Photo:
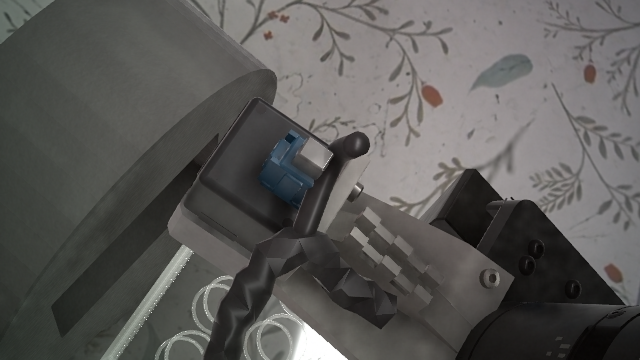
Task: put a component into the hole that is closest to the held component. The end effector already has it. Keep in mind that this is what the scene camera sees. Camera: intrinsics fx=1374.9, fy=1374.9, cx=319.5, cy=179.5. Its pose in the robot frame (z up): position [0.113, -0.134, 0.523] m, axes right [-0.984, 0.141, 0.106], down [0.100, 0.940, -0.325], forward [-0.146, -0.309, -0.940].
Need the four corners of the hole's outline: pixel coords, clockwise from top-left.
[219, 131], [214, 178], [61, 339], [50, 306]
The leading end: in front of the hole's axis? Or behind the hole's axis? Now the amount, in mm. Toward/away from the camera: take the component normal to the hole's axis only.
13 mm behind
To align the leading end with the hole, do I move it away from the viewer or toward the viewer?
Toward
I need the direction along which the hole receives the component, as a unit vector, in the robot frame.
[0.66, -0.75, 0.00]
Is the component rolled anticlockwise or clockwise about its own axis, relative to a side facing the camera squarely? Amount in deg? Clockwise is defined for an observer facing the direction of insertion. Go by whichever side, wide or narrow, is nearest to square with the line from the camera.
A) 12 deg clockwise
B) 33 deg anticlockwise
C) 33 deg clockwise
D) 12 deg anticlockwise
A
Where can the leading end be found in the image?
[163, 271]
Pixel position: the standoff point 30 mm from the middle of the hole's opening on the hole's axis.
[206, 296]
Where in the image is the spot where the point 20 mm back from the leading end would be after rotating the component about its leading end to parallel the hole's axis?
[208, 310]
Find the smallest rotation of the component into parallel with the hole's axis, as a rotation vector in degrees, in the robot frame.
[9, 8, -8]
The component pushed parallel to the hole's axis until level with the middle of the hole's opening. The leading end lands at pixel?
[138, 249]
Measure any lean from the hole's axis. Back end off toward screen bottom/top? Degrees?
Toward screen top, 5°
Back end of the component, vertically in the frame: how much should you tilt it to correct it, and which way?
5°, down
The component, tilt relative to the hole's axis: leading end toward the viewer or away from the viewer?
Toward
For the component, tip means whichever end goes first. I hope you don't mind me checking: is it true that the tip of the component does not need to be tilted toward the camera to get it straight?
Yes
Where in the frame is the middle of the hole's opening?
[138, 237]
